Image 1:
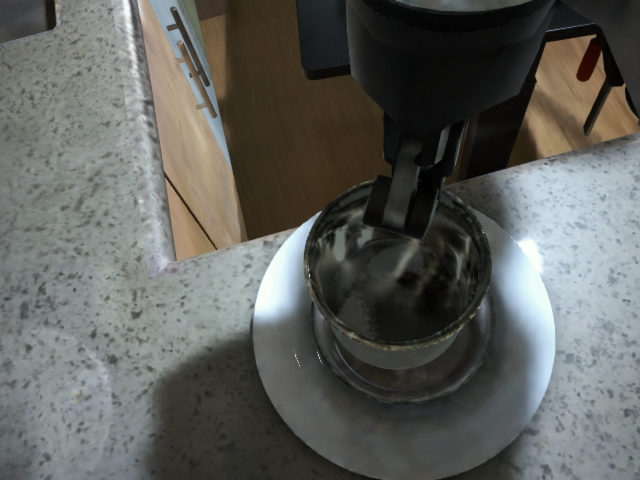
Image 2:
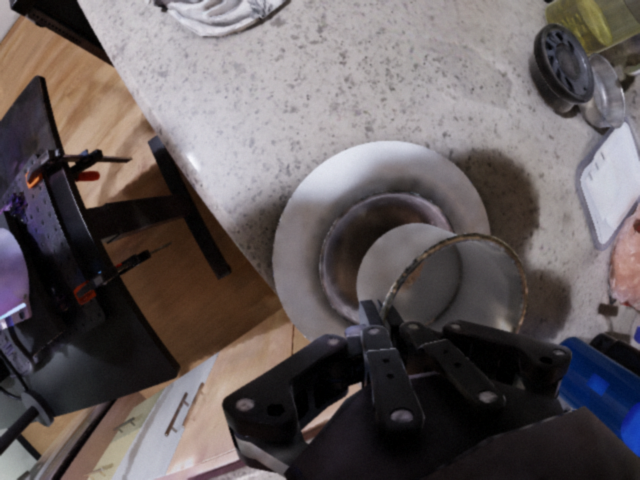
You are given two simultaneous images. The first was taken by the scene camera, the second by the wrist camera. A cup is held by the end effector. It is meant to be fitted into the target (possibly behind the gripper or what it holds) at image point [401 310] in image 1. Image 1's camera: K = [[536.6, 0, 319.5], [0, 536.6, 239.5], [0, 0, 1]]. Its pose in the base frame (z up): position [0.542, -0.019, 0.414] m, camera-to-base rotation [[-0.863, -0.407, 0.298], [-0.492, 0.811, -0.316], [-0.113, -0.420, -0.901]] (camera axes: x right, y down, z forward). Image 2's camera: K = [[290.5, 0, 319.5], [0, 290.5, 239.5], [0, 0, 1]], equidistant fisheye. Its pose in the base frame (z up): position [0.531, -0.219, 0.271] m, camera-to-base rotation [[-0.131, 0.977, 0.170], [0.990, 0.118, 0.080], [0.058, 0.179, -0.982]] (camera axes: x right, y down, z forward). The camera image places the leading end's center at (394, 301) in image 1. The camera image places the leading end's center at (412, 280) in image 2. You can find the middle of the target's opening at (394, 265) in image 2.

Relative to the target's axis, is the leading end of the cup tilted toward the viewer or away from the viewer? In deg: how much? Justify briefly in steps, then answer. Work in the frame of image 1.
If it were straight, the cup would be seen about 18° from end-on
It's seen about 17° from end-on
Its back end leans 18 - 17 = 1° toward the viewer, so its leading end points away from the viewer
Final answer: away, 1°

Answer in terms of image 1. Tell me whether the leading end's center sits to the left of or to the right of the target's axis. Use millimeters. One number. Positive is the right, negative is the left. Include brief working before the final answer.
Leading end at (394, 301), target at (401, 310)
Gap along the axis ≈ 32.0 mm
Pushed straight in, it lands at (393, 315)
Its miss has a component of 6.9 px to the left
Scale that way ≈ 1.39 px/mm
Offset = 6.9 / 1.39 = 5.0 mm
Final answer: -5.0

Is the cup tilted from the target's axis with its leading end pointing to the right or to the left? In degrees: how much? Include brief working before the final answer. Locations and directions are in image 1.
Leading end at (394, 301)
50 mm back along its center line: (394, 275)
If it were straight, that would be at (395, 274)
The difference has a component of 0.4 px to the left
At about 1.71 px/mm, that's 0.4 / 1.71 = 0.2 mm
Its back end leans asin(0.2 / 50) = 0° that way
Final answer: 0°

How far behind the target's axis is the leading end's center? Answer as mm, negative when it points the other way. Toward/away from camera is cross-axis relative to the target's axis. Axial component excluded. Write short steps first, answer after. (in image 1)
Image 1: leading end at (394, 301), target at (401, 310)
Image 2: leading end at (412, 280), target at (394, 265)
Let g be the gap along the axis, d the offset away from image 1's camera, and s the offset to the right in image 1
s ≈ -5.0 mm
In image 1 it looks 5.6 mm out along the axis: 0.3 g + 0.95 d + 0.02 s = 5.6
In image 2 it looks 18.7 mm out along the axis: 0.4 g - 0.52 d - 0.76 s = 18.7
Solving: g = 31.9 mm, d = -4.1 mm
Final answer: -4.1

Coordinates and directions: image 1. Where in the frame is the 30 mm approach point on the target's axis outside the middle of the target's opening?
(402, 297)

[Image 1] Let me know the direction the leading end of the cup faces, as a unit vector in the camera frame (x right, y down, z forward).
[0.12, 0.41, 0.91]

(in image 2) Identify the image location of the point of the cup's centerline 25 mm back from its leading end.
(424, 291)

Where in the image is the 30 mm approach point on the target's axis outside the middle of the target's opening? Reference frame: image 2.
(405, 275)

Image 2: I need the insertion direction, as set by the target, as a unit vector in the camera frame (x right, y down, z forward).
[-0.06, -0.18, 0.98]

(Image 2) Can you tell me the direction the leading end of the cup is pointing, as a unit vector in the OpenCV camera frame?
[-0.07, -0.18, 0.98]

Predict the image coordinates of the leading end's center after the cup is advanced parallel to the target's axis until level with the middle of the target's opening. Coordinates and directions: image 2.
(399, 269)

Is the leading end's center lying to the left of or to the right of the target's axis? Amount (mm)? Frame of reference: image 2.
right, 5.3 mm

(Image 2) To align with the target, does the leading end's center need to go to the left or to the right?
left
